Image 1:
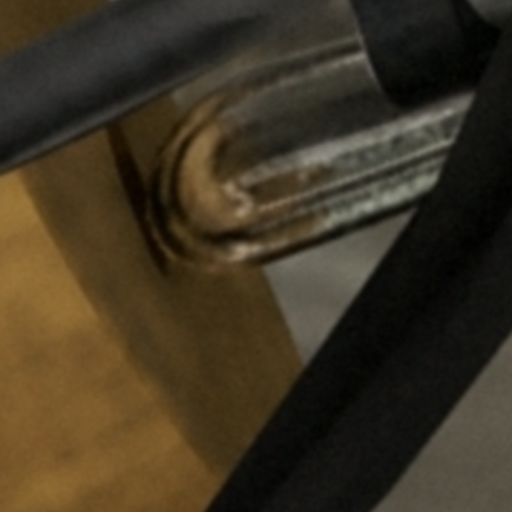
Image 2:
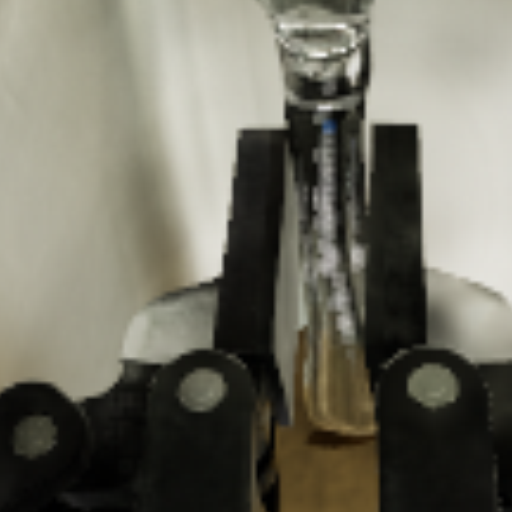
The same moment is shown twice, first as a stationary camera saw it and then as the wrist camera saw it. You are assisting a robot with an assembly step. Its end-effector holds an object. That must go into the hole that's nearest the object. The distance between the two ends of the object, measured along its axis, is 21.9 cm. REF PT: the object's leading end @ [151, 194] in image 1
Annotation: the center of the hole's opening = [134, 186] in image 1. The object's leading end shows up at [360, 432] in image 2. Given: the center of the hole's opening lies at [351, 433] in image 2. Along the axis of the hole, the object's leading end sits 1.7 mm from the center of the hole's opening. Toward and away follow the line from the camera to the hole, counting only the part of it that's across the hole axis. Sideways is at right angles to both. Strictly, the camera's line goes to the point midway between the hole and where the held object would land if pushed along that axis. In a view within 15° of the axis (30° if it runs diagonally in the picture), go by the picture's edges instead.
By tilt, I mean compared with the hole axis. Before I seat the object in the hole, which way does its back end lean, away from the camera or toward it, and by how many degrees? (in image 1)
Toward the camera, by 17 degrees.

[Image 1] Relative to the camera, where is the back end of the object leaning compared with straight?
Toward the camera

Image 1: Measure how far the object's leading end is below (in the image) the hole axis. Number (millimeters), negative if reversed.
1.4

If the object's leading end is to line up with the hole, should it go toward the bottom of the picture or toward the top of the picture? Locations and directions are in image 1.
up

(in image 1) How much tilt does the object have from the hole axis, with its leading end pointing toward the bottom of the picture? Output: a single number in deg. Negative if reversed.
-11

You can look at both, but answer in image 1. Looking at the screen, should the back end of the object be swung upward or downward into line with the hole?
upward
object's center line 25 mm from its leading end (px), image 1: [382, 124]
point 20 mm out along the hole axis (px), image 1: [318, 83]
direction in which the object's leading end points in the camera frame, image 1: [-0.87, 0.27, 0.42]
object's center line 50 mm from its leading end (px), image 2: [346, 321]
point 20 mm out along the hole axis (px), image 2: [314, 391]
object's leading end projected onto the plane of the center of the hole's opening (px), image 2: [363, 435]
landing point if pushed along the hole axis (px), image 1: [135, 203]
